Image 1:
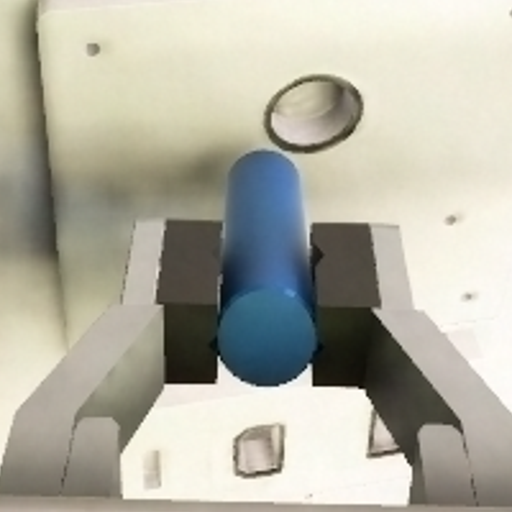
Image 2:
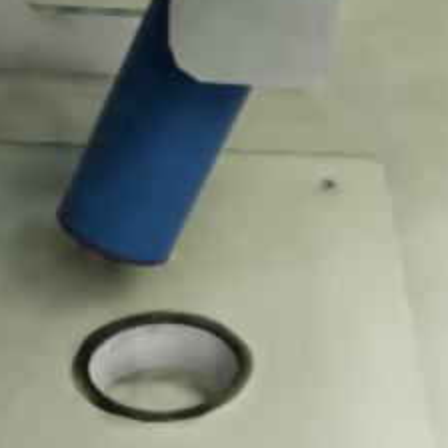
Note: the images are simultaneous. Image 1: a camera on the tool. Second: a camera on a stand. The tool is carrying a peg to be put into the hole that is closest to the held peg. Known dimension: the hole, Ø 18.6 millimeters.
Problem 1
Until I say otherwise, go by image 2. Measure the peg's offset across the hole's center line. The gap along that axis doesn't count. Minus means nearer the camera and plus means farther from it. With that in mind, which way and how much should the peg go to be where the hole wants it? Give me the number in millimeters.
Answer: -13 mm
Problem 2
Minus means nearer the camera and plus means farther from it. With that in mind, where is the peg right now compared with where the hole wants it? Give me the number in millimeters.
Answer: +13 mm
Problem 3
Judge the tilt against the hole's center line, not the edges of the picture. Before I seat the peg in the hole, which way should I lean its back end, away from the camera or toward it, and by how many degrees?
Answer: Toward the camera, by 8 degrees.
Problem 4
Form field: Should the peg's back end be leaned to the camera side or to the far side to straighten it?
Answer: The back end should be leaned 8° to the camera side.
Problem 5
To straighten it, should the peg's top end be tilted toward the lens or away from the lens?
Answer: Toward the lens, 8 degrees.
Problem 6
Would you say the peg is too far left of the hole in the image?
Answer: Yes
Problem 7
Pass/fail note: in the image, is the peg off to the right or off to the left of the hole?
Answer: Off to the left
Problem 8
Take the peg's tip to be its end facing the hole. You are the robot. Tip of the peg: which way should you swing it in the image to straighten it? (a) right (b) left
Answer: a
